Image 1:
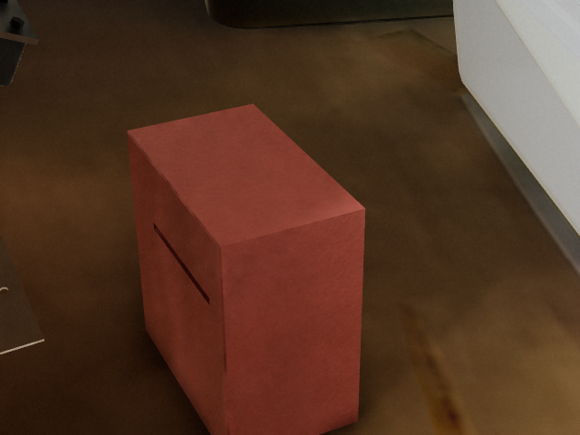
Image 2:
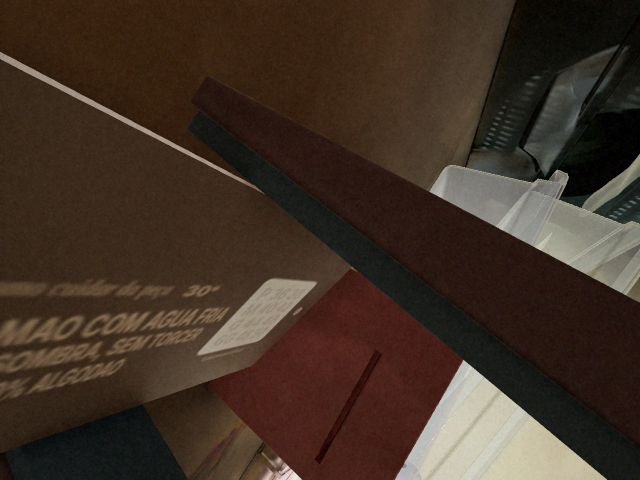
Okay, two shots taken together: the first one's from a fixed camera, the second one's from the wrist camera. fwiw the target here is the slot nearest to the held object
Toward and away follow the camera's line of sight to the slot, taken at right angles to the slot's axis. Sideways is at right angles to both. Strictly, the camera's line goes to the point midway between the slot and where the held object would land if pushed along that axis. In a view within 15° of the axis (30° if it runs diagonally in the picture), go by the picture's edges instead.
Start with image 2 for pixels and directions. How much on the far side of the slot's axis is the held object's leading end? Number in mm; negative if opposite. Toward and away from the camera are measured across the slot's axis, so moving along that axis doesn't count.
-23.6

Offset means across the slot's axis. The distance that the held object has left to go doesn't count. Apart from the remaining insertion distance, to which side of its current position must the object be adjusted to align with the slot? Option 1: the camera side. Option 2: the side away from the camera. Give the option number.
2

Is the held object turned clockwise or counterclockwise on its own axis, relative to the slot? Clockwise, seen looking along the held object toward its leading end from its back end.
clockwise

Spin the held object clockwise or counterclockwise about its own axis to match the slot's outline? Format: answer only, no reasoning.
counterclockwise

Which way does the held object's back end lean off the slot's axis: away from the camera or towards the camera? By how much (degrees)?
away, 1.5°

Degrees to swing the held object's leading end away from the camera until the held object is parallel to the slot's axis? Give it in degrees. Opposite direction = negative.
1.5

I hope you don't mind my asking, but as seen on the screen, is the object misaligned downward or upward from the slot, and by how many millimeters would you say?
Upward, 33.1 mm

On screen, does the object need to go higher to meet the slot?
No

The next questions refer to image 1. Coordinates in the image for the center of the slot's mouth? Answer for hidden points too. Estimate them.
(180, 261)

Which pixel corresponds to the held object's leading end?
(22, 286)

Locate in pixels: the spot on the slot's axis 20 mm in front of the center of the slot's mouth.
(123, 277)

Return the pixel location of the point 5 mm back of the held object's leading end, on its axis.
(8, 290)

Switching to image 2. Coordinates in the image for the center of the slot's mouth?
(347, 407)

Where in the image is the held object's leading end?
(307, 308)

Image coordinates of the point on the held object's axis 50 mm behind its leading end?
(152, 323)

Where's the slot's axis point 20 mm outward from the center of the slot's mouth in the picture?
(330, 426)

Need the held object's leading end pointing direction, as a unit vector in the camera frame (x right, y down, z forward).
[0.40, 0.15, 0.90]

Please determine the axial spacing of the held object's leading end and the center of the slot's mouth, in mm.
46.8 mm

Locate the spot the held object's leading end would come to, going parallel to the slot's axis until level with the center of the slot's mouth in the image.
(353, 304)

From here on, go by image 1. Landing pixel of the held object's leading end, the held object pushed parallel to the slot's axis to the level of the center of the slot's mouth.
(147, 253)

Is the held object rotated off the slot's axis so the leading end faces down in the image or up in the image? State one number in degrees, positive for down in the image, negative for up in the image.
-1.5

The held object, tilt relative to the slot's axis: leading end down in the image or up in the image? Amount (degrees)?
up, 1.5°
